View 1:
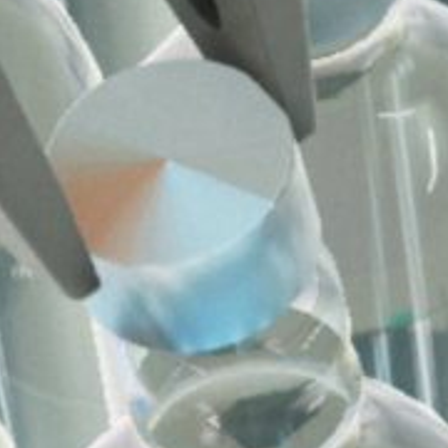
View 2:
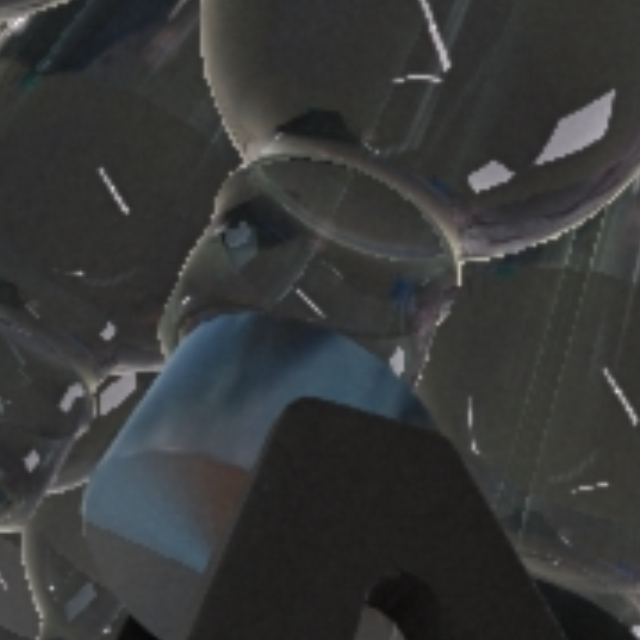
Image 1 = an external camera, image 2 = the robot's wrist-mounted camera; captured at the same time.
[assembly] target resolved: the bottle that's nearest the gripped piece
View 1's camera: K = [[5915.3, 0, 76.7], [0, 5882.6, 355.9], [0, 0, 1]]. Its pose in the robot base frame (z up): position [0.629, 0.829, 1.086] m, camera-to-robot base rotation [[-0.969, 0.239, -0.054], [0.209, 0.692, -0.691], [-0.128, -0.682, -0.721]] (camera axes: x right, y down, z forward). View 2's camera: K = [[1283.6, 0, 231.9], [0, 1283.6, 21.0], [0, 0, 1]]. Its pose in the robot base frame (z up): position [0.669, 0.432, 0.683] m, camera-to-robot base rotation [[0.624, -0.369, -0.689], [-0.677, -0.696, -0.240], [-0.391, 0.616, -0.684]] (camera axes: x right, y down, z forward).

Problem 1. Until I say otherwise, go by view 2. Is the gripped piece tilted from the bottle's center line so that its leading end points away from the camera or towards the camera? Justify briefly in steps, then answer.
If it were straight, the gripped piece would be seen about 61° from end-on
It's seen about 51° from end-on
Its back end leans 61 - 51 = 10° towards the camera, so its leading end points away from the camera
So: Away
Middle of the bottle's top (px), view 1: (228, 289)
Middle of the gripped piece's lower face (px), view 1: (195, 247)
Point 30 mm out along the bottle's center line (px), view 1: (197, 96)
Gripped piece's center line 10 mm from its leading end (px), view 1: (178, 195)
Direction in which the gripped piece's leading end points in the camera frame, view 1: [0.20, 0.54, 0.81]
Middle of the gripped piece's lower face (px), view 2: (303, 433)
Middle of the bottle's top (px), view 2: (274, 378)
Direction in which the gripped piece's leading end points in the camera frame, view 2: [0.41, -0.47, 0.78]
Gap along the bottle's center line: 3.9 mm
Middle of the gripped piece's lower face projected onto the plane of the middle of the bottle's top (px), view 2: (317, 398)
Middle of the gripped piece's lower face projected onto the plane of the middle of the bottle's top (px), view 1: (199, 271)
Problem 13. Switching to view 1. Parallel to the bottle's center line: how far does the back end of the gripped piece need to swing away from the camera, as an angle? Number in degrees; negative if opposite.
9
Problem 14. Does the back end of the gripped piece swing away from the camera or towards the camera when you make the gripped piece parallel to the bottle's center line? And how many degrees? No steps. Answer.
Away, 9 deg
